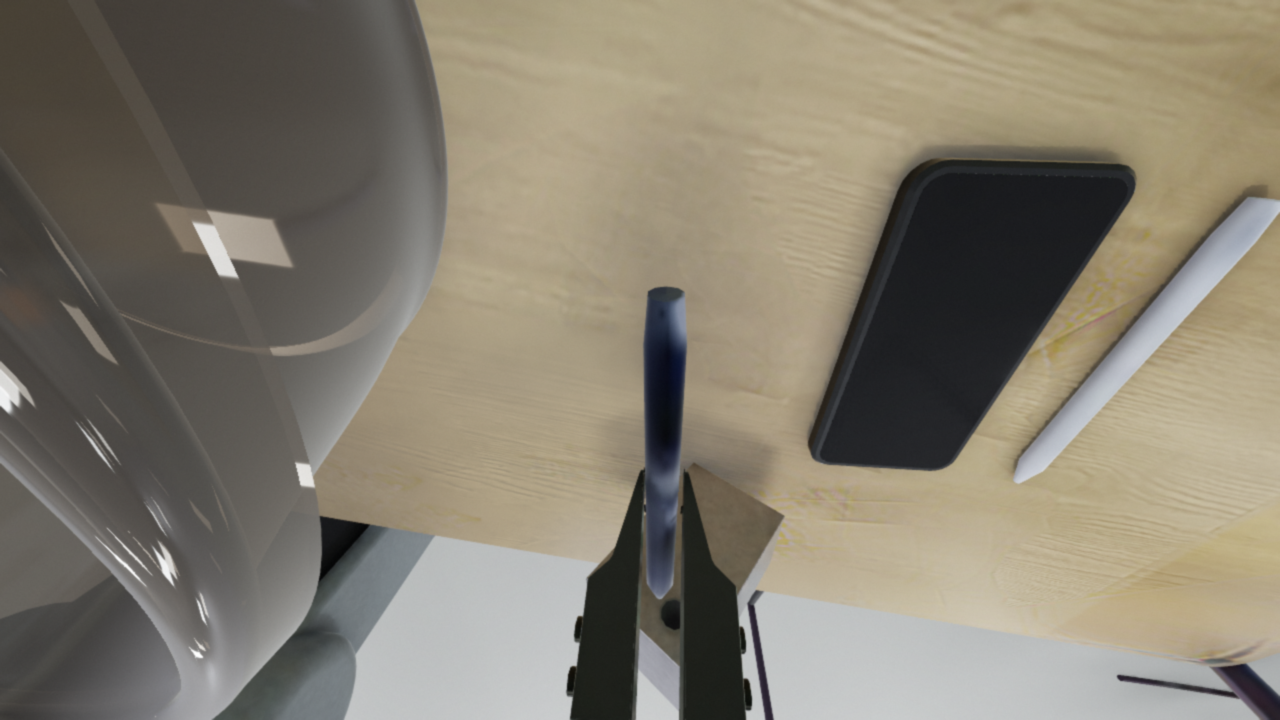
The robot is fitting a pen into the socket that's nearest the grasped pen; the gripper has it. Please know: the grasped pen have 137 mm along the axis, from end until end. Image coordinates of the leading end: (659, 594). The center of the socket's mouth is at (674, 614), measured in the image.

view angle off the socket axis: 22.9°
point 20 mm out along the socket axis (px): (676, 592)
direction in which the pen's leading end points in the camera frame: [0.02, 0.84, 0.55]
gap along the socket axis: 21.8 mm
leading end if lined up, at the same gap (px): (676, 590)
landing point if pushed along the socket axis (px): (659, 618)
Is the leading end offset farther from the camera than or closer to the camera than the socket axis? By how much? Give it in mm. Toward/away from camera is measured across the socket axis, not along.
closer, 2.4 mm
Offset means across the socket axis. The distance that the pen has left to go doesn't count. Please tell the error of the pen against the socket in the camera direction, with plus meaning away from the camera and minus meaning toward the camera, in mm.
-2.4 mm
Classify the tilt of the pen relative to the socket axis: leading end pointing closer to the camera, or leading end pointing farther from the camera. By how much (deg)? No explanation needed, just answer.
closer, 0.7°
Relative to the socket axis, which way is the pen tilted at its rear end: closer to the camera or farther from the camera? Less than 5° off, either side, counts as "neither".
neither
